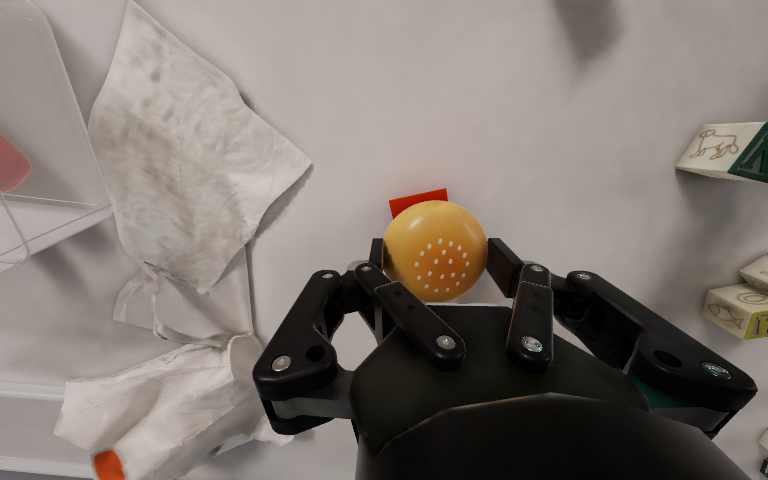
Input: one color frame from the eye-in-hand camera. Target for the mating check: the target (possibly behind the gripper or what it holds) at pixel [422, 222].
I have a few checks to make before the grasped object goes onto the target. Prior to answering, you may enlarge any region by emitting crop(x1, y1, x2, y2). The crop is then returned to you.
crop(310, 100, 530, 320)
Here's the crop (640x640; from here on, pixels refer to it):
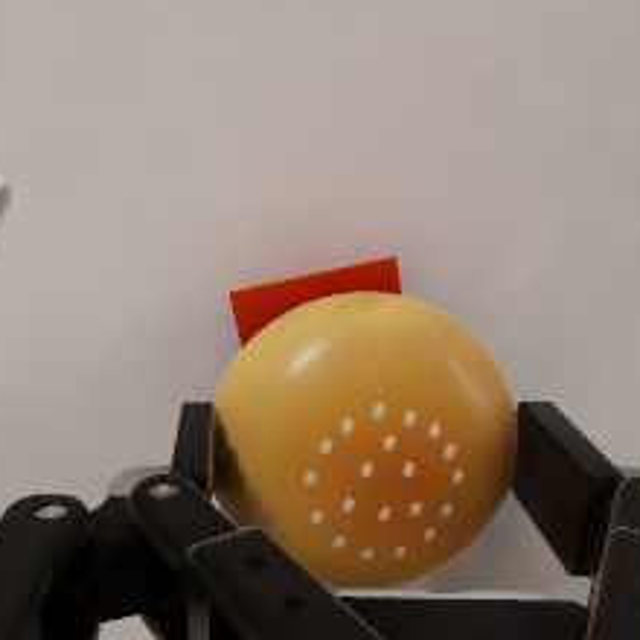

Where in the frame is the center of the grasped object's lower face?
(358, 446)

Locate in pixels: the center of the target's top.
(326, 356)

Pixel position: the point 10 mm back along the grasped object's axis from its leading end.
(366, 459)

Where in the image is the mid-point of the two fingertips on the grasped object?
(355, 426)

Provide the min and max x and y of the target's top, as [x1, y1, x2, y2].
[227, 254, 419, 446]

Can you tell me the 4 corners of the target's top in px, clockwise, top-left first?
(227, 291), (398, 254), (419, 417), (262, 446)

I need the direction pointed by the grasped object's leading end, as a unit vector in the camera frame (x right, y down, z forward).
[0.02, -0.26, 0.97]

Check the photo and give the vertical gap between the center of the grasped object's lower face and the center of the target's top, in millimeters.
8.1 mm

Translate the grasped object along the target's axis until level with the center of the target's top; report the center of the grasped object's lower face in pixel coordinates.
(354, 431)

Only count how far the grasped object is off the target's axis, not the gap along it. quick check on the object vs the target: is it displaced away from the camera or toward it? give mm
away from the camera, 21.6 mm

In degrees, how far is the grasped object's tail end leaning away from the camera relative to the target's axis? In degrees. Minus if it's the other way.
-7

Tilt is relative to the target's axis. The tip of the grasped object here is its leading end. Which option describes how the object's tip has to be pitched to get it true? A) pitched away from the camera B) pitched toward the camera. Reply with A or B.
B
